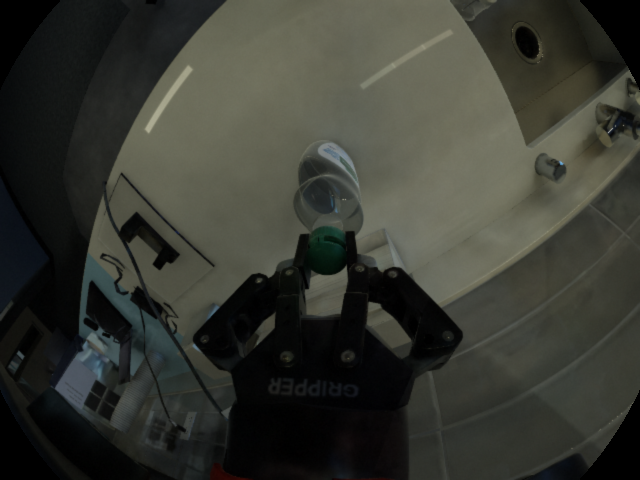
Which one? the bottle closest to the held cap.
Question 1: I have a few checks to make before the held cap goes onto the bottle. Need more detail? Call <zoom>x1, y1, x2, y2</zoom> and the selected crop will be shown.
<zoom>270, 190, 370, 290</zoom>
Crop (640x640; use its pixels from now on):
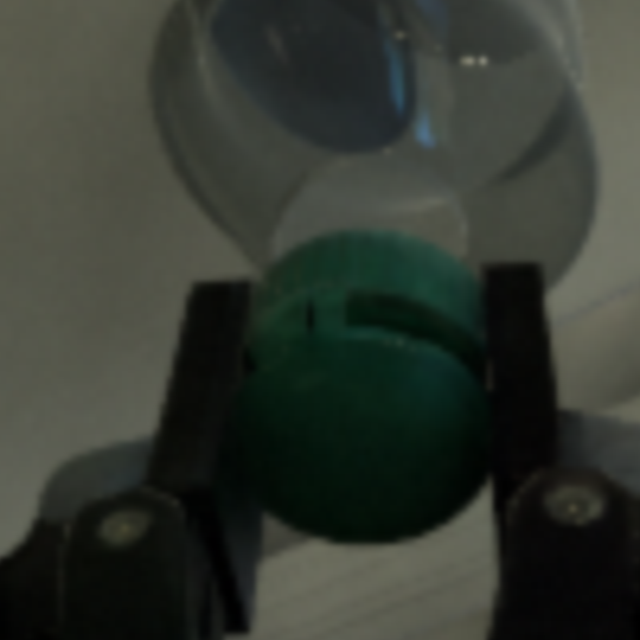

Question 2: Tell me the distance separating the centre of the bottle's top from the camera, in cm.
18.9 cm

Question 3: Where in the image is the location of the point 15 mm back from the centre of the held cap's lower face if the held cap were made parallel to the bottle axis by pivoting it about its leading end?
(364, 414)

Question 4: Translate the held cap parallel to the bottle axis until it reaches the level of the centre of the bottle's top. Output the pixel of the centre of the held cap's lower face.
(373, 276)

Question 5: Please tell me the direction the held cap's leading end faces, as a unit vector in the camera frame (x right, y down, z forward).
[0.06, -0.55, 0.83]

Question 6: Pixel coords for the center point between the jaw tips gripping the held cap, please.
(371, 338)

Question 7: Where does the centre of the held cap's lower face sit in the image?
(369, 337)

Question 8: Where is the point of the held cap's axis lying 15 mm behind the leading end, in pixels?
(364, 416)

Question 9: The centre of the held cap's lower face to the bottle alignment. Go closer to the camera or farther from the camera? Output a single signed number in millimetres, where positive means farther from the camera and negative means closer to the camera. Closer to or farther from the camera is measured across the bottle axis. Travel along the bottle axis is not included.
-6

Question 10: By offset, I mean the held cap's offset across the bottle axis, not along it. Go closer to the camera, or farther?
Closer.

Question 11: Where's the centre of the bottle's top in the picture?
(371, 237)
